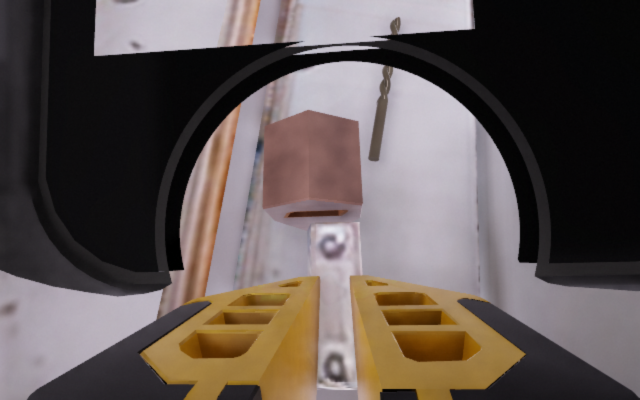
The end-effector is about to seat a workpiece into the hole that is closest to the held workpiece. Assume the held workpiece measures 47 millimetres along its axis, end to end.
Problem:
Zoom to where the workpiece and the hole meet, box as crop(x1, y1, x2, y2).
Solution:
crop(180, 140, 440, 400)
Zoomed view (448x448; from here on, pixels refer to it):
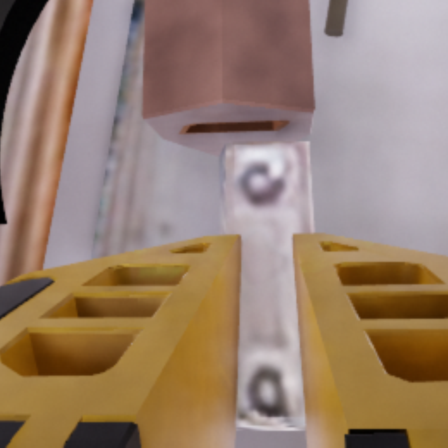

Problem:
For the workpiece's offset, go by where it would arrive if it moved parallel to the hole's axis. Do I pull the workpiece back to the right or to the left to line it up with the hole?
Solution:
left

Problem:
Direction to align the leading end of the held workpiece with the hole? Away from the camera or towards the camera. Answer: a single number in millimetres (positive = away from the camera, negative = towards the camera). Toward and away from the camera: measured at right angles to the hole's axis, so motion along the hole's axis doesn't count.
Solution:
-0.3

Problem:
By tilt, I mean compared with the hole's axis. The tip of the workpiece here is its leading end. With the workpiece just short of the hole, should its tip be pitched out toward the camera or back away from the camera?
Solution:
Out toward the camera

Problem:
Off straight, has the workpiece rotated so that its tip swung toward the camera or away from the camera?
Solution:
Away from the camera
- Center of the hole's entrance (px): (232, 127)
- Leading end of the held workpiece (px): (263, 143)
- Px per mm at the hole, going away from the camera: 1.3
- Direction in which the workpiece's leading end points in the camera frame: [-0.02, -0.93, 0.36]
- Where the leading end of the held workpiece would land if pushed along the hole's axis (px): (262, 127)
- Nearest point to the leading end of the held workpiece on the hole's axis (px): (232, 143)
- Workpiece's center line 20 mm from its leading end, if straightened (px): (266, 256)
